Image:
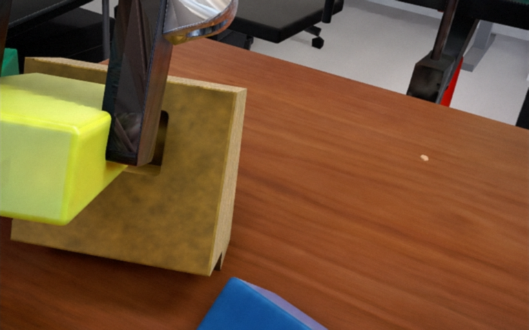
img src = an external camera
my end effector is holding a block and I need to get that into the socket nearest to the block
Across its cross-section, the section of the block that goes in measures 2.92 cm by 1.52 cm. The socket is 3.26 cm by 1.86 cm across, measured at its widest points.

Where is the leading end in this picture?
(89, 113)
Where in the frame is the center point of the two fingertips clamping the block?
(37, 150)
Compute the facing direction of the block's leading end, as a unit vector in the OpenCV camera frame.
[-0.01, -0.21, 0.98]
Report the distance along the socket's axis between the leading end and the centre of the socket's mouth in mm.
18.2 mm
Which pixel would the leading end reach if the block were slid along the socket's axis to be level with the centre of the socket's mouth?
(115, 107)
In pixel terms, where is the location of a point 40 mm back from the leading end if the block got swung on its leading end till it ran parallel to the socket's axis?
(1, 133)
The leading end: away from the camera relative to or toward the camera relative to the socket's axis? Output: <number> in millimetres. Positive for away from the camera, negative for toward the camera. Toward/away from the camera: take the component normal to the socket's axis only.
-4.7
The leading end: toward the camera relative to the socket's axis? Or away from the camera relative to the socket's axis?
toward
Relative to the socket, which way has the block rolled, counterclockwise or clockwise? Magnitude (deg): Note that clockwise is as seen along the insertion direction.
clockwise, 1 degree
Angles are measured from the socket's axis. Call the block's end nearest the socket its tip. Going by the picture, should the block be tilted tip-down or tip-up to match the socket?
tip-down
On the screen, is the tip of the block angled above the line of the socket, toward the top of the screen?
Yes
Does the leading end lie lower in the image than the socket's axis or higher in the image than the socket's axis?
higher
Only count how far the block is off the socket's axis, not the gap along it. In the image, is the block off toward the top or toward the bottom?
Top
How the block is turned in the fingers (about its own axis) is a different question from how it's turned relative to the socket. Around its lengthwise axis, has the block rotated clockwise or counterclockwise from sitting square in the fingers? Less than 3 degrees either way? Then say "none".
none
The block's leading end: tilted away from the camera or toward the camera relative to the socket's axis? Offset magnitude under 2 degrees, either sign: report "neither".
away
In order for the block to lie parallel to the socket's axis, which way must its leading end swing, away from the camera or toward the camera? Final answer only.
toward
